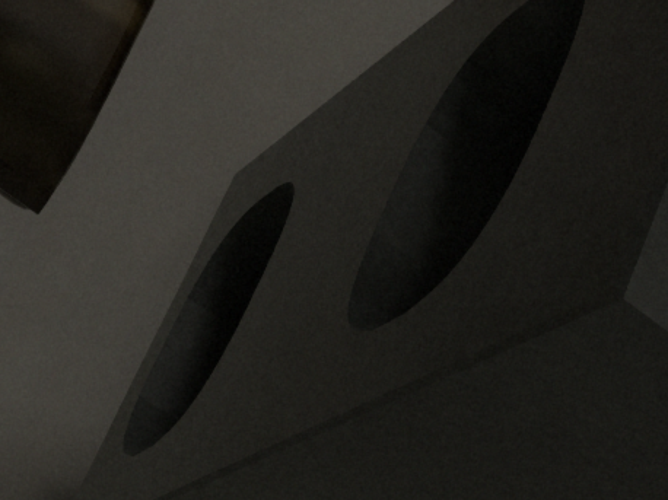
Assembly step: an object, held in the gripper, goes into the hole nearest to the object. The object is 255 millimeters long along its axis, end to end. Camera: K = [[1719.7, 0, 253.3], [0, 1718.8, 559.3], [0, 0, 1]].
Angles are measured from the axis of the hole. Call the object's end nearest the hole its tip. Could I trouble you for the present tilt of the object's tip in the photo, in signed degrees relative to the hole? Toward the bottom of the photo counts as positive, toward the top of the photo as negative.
-4°

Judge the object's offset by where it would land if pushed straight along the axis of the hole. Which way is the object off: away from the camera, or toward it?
toward

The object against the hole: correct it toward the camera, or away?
away

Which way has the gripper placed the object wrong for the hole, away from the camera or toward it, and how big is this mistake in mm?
Toward the camera, 10 mm.

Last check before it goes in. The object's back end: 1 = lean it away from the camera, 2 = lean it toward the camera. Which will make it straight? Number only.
2

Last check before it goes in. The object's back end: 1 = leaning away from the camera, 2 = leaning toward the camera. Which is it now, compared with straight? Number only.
1

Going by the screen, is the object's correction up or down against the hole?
The correction is down on the screen.

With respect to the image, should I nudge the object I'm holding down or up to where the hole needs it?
down
